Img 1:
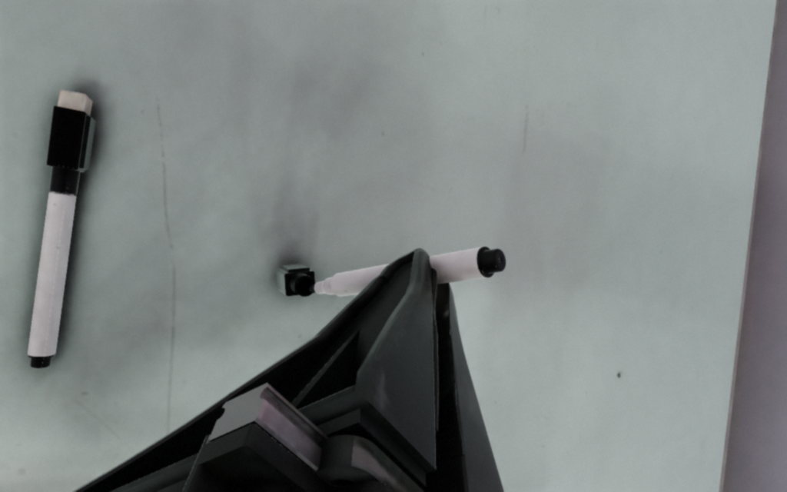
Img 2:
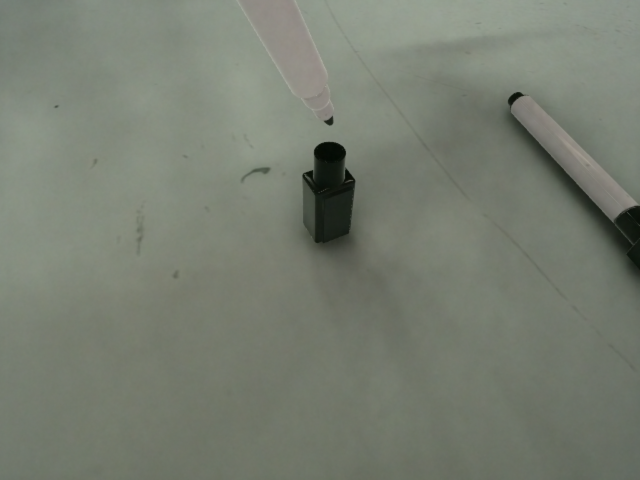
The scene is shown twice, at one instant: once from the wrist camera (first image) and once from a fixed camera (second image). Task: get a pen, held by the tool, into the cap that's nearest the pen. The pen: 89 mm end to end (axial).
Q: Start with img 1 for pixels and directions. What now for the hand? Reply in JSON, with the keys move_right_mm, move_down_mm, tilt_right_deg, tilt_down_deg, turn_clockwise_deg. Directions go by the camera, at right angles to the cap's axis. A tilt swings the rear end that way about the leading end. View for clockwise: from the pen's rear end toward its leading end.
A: {"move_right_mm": -0.2, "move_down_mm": -0.1, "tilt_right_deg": -25, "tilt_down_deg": 11, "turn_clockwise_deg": 0}
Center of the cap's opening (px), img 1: (305, 286)
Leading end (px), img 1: (310, 289)
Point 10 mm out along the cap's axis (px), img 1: (310, 289)
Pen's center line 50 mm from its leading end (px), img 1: (399, 275)
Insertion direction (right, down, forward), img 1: [-0.39, -0.04, 0.92]
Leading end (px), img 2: (330, 123)
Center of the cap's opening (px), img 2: (329, 151)
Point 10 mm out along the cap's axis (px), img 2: (331, 122)
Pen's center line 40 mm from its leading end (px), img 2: (271, 8)
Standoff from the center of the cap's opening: 9.9 mm
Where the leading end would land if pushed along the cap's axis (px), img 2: (329, 151)
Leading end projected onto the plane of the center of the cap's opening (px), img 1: (305, 286)
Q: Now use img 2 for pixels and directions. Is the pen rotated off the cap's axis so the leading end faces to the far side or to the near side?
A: Far side
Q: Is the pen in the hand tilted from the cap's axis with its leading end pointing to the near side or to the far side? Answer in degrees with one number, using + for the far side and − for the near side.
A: 21
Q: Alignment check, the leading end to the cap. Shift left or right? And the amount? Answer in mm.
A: Right, 0.2 mm
